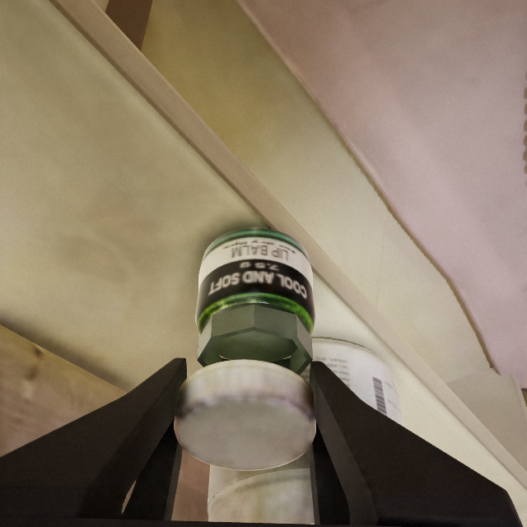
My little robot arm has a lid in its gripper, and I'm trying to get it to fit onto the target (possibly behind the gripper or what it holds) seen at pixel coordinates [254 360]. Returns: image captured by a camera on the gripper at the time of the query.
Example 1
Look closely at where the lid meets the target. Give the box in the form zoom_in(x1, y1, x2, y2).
zoom_in(120, 240, 370, 490)
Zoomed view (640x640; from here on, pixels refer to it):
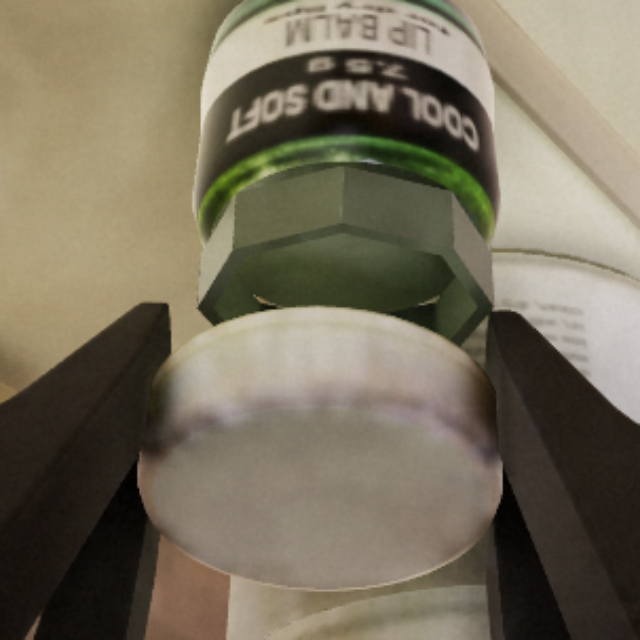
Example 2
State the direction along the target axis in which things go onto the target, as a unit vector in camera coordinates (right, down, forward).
[0.00, -0.76, 0.65]
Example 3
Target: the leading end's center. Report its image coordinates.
x=322, y=415
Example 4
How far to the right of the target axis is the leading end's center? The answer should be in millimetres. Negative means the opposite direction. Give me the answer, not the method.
-2
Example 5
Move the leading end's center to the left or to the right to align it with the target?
Right
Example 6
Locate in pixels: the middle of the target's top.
x=345, y=307
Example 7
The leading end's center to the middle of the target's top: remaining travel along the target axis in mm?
8 mm
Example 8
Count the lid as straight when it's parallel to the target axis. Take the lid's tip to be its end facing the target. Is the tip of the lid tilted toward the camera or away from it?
away
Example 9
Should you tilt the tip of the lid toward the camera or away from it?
toward
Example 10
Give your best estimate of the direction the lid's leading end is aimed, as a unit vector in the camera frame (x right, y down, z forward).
[0.01, -0.68, 0.73]
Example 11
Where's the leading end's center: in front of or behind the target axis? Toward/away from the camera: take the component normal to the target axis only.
Behind
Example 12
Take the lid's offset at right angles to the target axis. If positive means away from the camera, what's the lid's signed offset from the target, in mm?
+6 mm
